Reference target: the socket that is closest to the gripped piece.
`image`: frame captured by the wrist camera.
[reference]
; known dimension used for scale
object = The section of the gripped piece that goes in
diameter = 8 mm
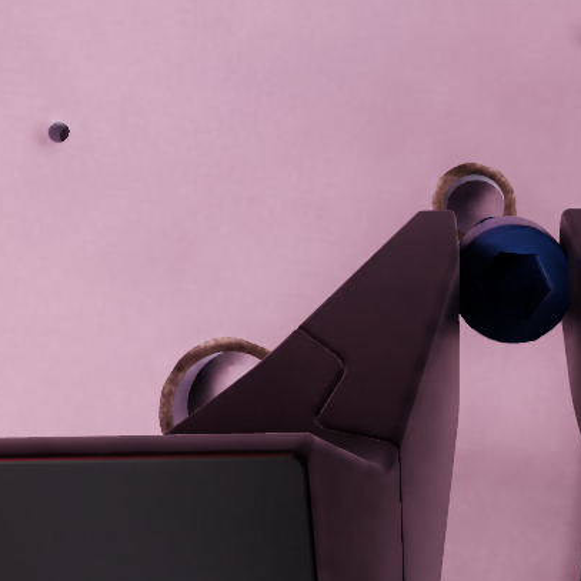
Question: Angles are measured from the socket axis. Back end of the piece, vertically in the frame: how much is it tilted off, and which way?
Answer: 11°, down

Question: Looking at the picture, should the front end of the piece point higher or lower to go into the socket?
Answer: lower

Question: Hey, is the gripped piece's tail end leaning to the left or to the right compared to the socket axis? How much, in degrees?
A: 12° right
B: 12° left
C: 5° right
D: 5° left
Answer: C

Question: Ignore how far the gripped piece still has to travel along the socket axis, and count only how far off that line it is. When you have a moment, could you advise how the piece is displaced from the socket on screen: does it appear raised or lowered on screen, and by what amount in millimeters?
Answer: Lowered, 7.7 mm
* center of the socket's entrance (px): (474, 204)
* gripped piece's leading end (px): (495, 246)
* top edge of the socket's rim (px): (474, 173)
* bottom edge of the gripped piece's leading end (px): (495, 277)
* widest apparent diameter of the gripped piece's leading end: 62 px
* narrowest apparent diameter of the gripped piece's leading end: 61 px
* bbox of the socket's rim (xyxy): [443, 174, 504, 234]
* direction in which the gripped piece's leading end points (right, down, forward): [0.01, -0.09, 1.00]

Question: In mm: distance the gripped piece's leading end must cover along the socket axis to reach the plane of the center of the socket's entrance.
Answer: Can't tell exactly when looking along the axis: roughly 18 to 34 mm. A side view would settle it.
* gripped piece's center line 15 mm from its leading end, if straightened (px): (493, 240)
